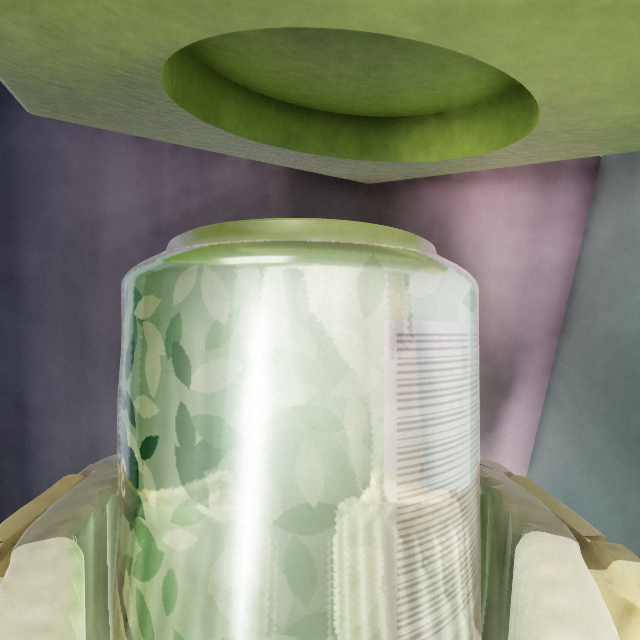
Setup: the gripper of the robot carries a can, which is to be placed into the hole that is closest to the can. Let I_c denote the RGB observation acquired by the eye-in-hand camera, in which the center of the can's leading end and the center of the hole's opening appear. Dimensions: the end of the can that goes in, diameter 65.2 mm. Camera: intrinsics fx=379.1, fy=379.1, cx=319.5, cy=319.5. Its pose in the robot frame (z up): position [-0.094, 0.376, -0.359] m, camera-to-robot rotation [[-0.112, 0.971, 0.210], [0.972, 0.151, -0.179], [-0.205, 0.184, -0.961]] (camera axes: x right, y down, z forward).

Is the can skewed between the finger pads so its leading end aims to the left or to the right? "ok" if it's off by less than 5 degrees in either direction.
ok

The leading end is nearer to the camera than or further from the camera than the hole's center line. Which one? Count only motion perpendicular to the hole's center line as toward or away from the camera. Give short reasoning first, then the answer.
Leading end at (303, 254), hole at (346, 122)
Gap along the axis ≈ 26.0 mm
Pushed straight in, it lands at (317, 114)
Its miss has a component of 4.7 px nearer to the camera
Scale that way ≈ 1.61 px/mm
Offset = 4.7 / 1.61 = 2.9 mm
Answer: nearer

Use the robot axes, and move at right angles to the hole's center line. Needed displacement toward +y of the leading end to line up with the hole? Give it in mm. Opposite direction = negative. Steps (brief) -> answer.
Move to the right ≈ 5.5 mm, along [0.00, 0.98, -0.21]
Move further from the camera ≈ 2.9 mm, along [0.00, -0.21, -0.98]
y: 5.5 × 0.98 + 2.9 × -0.21 = 4.8 mm
Answer: 4.8

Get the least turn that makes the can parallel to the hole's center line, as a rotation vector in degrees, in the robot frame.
[0, 12, -9]

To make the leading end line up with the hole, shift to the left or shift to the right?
right

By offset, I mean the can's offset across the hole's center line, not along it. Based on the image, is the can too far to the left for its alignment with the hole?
Yes

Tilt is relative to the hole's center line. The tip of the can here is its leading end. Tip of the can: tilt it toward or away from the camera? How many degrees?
Toward, 14°

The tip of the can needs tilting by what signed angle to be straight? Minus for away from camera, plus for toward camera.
+14°
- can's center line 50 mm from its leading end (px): (302, 504)
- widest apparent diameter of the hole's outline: 380 px
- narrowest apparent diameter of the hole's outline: 129 px
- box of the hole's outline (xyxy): [162, 27, 539, 161]
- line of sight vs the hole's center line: 74 degrees
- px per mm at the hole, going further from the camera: 1.6
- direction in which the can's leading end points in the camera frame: [0.01, -1.00, 0.03]
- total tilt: 15 degrees
